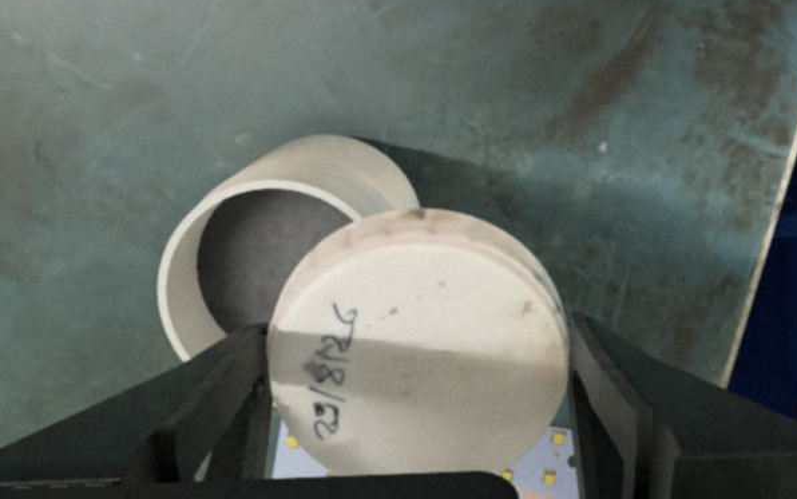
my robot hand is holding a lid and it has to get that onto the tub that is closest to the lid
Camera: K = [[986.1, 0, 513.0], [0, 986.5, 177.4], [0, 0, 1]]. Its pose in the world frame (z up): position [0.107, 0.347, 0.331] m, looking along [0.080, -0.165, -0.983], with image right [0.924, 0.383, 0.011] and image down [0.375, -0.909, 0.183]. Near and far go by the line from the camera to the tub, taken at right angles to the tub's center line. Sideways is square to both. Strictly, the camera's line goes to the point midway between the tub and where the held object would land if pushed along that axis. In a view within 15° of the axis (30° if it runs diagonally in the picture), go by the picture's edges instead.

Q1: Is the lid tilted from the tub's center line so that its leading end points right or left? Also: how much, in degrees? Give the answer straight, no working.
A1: left, 8°

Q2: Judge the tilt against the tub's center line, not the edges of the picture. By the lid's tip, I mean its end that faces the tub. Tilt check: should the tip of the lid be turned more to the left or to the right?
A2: right

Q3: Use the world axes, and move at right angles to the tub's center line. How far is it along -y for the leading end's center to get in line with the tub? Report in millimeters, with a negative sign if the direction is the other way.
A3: 6

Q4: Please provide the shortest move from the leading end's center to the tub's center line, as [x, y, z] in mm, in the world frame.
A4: [-32.6, -6.1, 0.0]

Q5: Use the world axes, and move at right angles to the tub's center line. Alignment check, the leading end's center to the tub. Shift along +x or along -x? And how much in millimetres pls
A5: -x, 33 mm

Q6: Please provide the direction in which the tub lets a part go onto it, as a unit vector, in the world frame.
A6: [0.00, 0.00, -1.00]

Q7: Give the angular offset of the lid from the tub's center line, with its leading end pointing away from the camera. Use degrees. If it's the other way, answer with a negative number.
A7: -10

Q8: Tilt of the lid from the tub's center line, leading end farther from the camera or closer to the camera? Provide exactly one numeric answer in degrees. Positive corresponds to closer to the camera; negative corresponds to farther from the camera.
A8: 10
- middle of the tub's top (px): [277, 296]
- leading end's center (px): [420, 337]
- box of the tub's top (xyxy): [157, 179, 396, 408]
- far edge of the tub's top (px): [230, 398]
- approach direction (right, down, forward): [-0.01, -0.18, 0.98]
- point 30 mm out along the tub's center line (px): [242, 343]
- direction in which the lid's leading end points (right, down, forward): [-0.07, -0.39, 0.92]
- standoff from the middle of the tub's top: 8 mm
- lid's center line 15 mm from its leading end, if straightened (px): [414, 363]
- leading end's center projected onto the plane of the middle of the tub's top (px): [423, 325]
